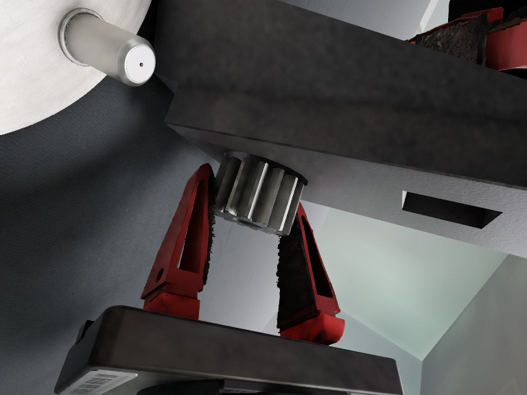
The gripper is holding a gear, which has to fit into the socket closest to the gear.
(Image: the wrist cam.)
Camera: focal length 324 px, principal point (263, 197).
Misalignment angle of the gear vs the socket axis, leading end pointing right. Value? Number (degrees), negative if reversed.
-1

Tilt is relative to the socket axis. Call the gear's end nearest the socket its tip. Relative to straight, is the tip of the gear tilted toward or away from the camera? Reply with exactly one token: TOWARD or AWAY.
AWAY

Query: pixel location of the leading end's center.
(262, 174)

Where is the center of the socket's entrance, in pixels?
(265, 170)

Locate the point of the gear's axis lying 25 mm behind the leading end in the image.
(246, 222)

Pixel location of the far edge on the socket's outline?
(262, 178)

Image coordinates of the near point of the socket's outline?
(269, 159)

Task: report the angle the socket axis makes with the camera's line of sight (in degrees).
77°

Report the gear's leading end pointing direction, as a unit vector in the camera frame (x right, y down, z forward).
[0.30, -0.93, 0.19]

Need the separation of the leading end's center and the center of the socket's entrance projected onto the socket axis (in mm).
2 mm

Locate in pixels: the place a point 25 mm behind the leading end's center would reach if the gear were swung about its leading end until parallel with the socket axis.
(245, 222)

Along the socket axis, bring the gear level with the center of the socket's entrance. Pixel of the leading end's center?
(264, 170)
